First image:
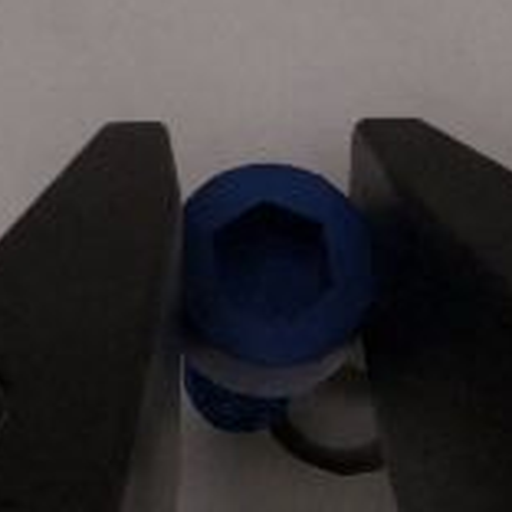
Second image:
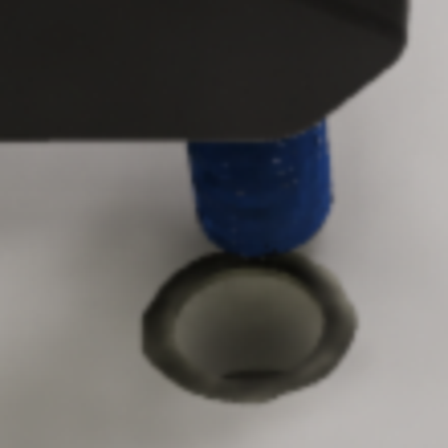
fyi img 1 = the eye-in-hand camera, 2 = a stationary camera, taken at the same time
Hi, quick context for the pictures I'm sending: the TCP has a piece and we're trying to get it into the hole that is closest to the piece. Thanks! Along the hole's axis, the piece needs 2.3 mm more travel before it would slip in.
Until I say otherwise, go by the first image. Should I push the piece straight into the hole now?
Not yet. Tilt the piece's upper end 6.5 deg to the left, pivoting on its leading end. Shift the piece 7.5 mm to the right. Then push it straight in.
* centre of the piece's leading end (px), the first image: [237, 377]
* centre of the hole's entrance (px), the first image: [339, 387]
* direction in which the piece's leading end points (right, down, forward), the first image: [0.03, 0.49, 0.87]
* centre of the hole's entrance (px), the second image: [247, 322]
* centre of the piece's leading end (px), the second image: [264, 206]
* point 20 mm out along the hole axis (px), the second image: [228, 81]
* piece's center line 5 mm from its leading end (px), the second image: [258, 155]
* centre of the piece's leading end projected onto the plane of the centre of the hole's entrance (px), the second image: [266, 231]
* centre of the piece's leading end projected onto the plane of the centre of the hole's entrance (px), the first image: [238, 385]
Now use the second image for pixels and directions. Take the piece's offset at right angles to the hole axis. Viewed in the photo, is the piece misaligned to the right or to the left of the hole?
Right
